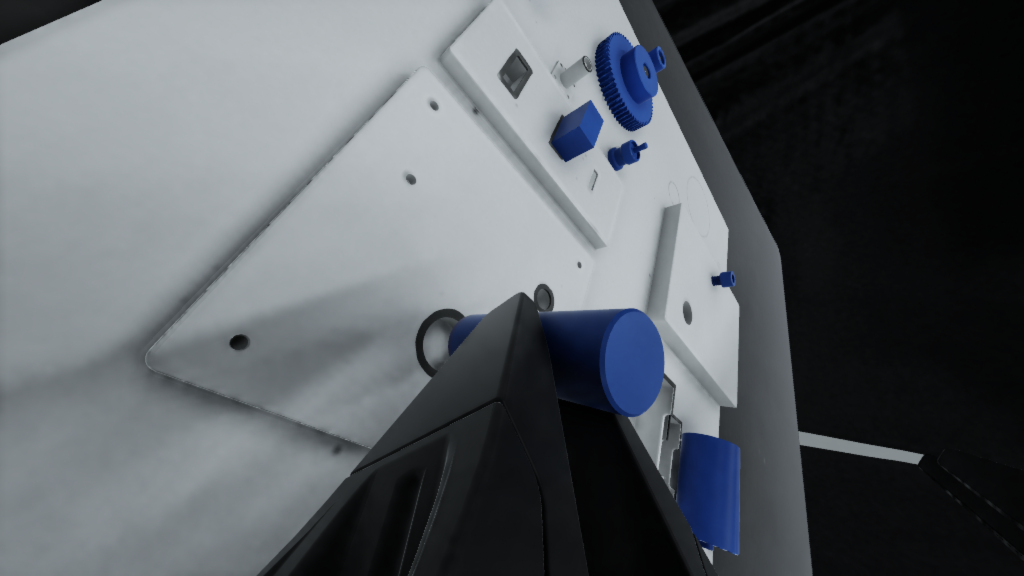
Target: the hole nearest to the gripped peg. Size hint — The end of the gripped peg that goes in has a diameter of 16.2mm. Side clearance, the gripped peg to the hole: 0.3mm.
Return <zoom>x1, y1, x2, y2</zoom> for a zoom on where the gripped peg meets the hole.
<zoom>290, 140, 720, 570</zoom>
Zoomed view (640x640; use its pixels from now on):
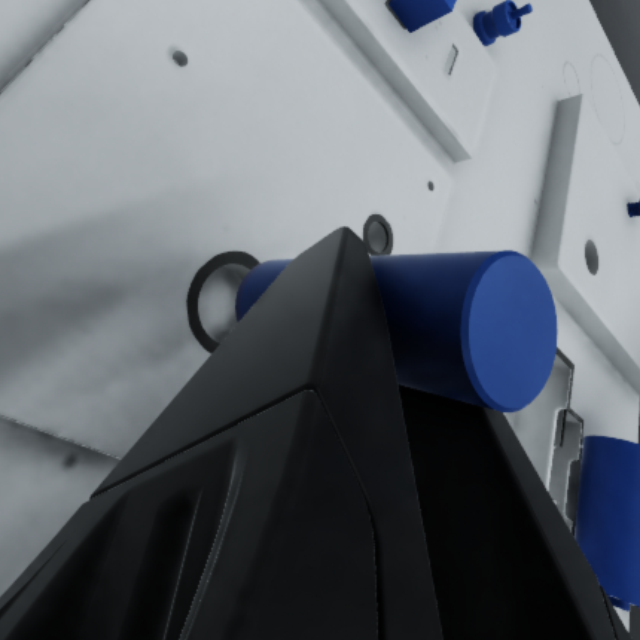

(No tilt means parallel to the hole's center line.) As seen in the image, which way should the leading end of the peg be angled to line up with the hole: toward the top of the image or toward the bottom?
bottom

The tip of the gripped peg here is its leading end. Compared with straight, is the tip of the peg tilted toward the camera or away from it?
The tip is tilted 7° away from the camera.

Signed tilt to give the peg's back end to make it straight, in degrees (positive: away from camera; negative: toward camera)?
+7°

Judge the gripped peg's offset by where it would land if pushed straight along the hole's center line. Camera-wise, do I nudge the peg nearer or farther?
farther

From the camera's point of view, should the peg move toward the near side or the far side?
Toward the far side.

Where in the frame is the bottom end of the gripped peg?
(274,303)

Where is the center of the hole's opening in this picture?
(235,304)

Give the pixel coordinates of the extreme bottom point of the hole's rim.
(234,346)

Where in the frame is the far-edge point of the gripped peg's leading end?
(311,303)

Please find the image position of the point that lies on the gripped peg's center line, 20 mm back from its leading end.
(340,310)

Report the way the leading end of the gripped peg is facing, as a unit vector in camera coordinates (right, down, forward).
[-0.59, 0.09, 0.81]

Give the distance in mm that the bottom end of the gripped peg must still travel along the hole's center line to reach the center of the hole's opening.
16.8 mm
